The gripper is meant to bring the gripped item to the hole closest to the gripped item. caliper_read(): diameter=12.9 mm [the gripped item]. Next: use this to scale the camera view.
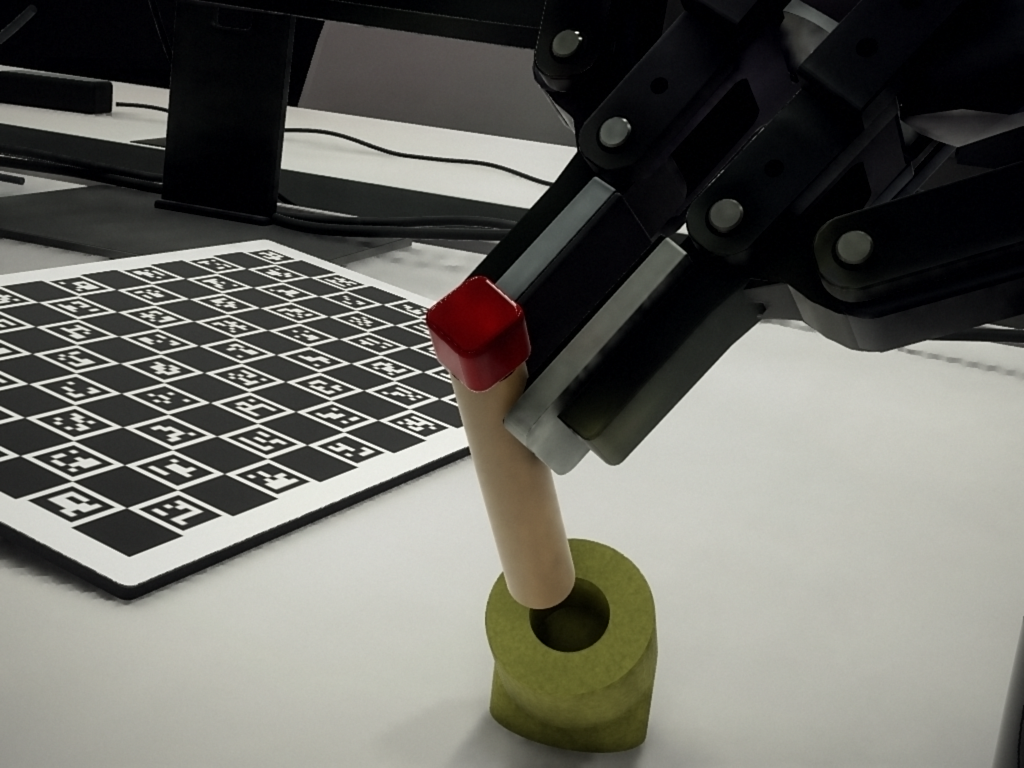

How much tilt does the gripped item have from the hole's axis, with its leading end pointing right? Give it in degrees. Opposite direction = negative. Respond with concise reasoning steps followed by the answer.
Leading end at [540, 576]
50 mm back along its center line: [506, 440]
If it were straight, that would be at [510, 442]
The difference has a component of 4.0 px left
At about 6.36 px/mm, that's 4.0 / 6.36 = 0.6 mm
Its rear end leans asin(0.6 / 50) = 1° that way, so its leading end points right
Answer: 1
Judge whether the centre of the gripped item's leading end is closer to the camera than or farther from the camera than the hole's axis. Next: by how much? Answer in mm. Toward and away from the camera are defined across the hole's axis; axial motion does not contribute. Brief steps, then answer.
Leading end at [540, 576], hole at [569, 614]
Gap along the axis ≈ 22.9 mm
Pushed straight in, it lands at [551, 625]
Its miss has a component of 7.5 px closer to the camera
Scale that way ≈ 4.63 px/mm
Offset = 7.5 / 4.63 = 1.6 mm
Answer: closer, 1.6 mm
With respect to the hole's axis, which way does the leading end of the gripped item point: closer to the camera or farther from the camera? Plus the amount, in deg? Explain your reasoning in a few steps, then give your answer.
Leading end at [540, 576]
50 mm back along its center line: [506, 440]
If it were straight, that would be at [510, 442]
The difference has a component of 2.2 px farther from the camera
At about 5.45 px/mm, that's 2.2 / 5.45 = 0.4 mm
Its rear end leans asin(0.4 / 50) = 0° that way
Answer: 0°
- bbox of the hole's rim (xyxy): [529, 576, 610, 652]
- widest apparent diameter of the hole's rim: 81 px
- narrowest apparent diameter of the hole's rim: 75 px
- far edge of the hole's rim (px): [561, 577]
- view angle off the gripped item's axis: 26°
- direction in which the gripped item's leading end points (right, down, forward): [0.13, 0.54, 0.83]
